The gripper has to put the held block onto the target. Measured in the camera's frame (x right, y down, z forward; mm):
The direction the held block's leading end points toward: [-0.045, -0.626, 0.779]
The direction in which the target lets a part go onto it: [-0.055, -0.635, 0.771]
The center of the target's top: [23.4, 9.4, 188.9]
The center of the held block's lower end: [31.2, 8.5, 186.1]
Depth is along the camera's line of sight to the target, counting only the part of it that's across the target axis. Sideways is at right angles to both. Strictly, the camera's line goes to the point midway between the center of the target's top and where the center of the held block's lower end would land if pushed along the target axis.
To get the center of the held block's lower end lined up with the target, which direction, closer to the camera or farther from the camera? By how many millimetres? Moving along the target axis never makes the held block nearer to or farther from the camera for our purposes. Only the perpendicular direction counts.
0.4 mm farther
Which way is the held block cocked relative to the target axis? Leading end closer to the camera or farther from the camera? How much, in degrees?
1° farther
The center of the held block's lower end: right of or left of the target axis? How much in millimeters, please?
8.1 mm right
